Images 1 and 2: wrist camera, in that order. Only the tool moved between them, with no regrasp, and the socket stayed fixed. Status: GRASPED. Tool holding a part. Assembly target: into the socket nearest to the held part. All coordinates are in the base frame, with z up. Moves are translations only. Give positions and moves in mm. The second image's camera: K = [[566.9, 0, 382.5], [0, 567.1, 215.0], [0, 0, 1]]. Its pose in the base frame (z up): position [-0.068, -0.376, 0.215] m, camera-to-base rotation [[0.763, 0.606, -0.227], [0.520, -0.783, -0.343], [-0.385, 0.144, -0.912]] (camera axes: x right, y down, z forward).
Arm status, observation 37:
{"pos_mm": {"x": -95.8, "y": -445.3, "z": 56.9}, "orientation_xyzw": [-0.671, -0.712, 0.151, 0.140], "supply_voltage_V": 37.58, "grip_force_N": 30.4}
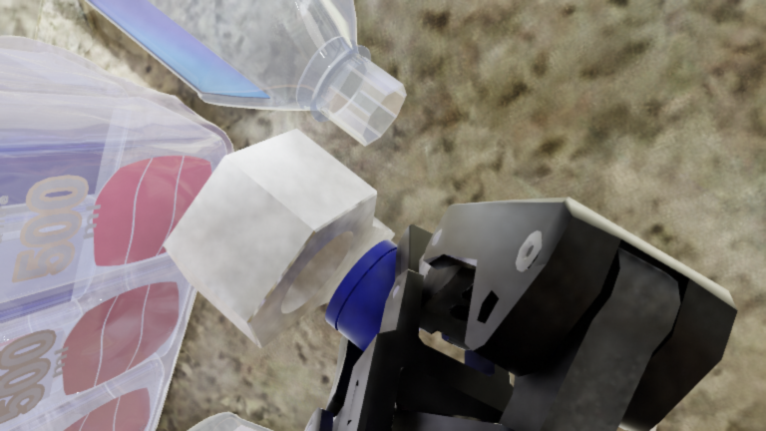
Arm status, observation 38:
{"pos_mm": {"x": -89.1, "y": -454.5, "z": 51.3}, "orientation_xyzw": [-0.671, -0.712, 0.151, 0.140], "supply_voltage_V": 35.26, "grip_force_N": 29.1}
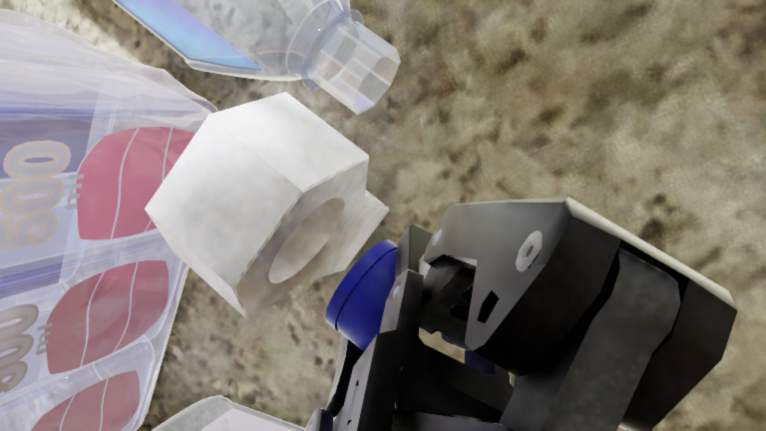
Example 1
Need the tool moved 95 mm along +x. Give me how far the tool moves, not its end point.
{"x": 95.0, "y": 0.0, "z": 0.0}

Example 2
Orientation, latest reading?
[-0.671, -0.712, 0.151, 0.140]
